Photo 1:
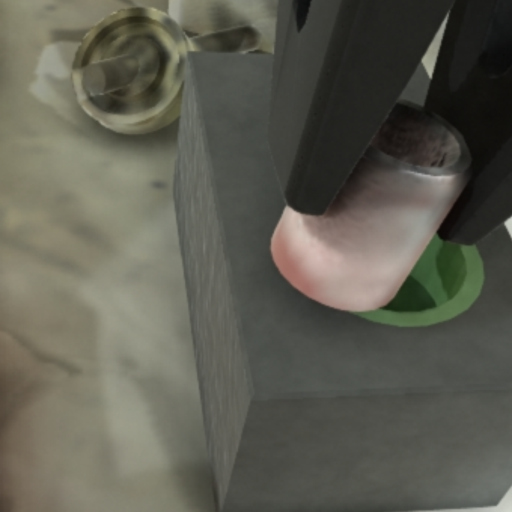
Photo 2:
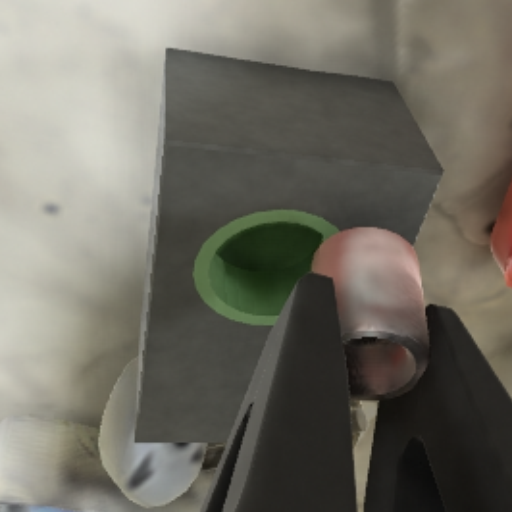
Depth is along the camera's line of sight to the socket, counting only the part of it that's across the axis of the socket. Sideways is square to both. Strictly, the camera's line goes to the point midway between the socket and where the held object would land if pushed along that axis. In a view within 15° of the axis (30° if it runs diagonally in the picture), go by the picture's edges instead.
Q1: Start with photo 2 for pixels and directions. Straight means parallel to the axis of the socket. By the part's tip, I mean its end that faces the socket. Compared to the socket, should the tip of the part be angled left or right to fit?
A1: Left.
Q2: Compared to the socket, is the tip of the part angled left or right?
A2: Right.
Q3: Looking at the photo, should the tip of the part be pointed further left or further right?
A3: It should be pointed further left.
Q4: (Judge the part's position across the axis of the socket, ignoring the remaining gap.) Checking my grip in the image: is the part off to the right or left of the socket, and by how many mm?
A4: Right, 12 mm
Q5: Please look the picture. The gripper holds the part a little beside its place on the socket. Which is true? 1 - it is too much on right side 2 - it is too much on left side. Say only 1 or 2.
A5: 1
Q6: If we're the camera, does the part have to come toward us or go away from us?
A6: away from us
